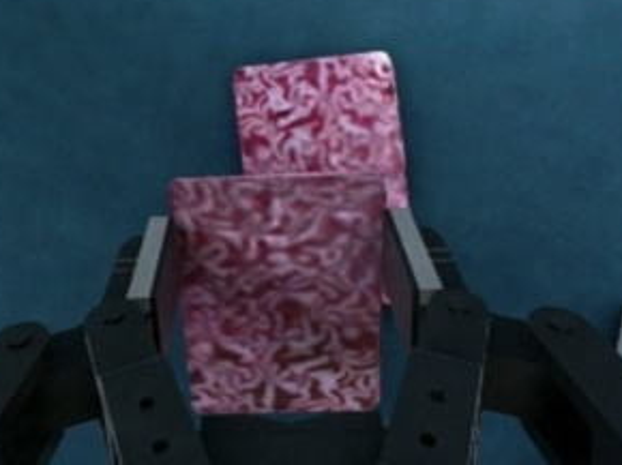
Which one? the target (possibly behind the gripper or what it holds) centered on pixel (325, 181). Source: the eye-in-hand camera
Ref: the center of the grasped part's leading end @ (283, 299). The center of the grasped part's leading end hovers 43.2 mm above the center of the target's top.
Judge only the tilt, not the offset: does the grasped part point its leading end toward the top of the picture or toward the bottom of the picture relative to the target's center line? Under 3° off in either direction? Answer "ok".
Up

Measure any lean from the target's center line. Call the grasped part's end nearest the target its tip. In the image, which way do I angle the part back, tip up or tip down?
Tip down

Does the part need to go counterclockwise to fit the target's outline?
Yes

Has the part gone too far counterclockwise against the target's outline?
No
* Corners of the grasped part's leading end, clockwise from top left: (168, 180), (383, 168), (380, 401), (200, 408)
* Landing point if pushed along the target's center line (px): (291, 262)

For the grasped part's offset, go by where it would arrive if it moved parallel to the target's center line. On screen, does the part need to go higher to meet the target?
Yes

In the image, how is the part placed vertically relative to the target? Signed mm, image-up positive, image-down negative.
-29.1 mm

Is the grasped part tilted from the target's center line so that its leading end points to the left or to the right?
Left

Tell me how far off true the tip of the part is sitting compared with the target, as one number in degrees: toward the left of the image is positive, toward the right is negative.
6°
